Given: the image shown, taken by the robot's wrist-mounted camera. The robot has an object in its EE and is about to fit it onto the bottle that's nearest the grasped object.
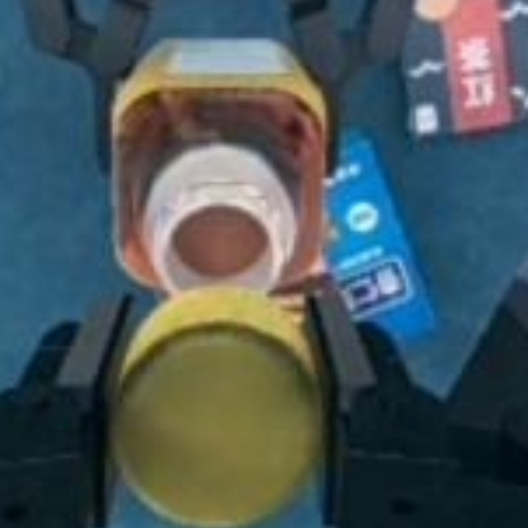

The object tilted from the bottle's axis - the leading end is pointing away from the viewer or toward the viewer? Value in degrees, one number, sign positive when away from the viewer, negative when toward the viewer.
4
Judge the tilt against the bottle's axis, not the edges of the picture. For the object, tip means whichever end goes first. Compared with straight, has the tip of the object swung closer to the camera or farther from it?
farther
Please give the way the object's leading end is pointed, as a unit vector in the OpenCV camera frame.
[-0.07, -0.14, 0.99]
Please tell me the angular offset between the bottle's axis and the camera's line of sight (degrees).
18°
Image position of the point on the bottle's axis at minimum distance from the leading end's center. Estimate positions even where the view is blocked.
(219,320)
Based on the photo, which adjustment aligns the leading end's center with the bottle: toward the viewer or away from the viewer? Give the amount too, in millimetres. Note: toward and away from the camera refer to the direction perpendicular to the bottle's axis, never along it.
Toward, 10 mm
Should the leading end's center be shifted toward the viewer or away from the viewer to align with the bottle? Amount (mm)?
Toward, 10 mm
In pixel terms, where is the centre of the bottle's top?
(219,257)
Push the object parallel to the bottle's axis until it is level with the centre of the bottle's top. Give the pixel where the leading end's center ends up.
(219,302)
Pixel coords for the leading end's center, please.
(219,374)
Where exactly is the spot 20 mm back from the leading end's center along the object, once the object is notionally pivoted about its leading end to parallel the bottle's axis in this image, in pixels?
(218,437)
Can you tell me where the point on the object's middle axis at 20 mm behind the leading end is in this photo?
(217,428)
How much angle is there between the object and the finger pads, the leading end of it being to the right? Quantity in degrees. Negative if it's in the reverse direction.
0
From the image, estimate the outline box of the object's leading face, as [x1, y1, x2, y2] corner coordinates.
[124, 283, 312, 462]
